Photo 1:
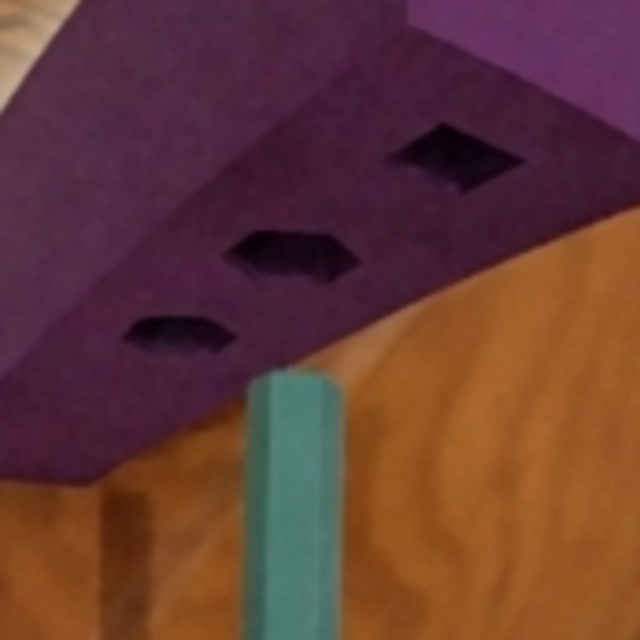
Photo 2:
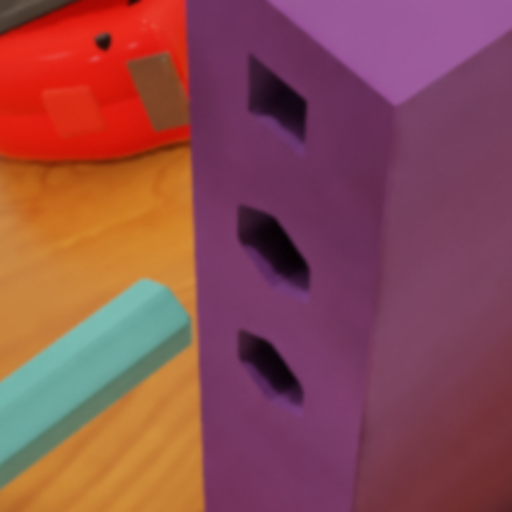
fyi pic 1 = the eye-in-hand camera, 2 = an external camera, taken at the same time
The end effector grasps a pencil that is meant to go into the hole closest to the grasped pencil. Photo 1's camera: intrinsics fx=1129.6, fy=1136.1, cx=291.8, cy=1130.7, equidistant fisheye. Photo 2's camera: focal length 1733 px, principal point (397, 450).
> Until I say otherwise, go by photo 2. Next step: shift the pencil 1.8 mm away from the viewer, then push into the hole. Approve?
Yes. It's already straight, so go ahead.
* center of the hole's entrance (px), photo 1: (291, 258)
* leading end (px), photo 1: (296, 383)
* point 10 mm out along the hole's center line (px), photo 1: (288, 346)
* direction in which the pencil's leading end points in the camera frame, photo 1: [0.02, -0.95, -0.32]
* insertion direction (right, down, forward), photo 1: [0.03, -0.96, -0.29]
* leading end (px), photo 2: (170, 309)
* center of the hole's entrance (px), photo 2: (273, 253)
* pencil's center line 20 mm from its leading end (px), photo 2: (25, 417)
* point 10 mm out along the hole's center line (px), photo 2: (205, 300)
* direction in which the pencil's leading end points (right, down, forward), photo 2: [0.70, -0.59, 0.40]
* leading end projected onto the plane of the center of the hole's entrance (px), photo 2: (271, 239)
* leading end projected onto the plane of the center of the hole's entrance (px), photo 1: (300, 249)
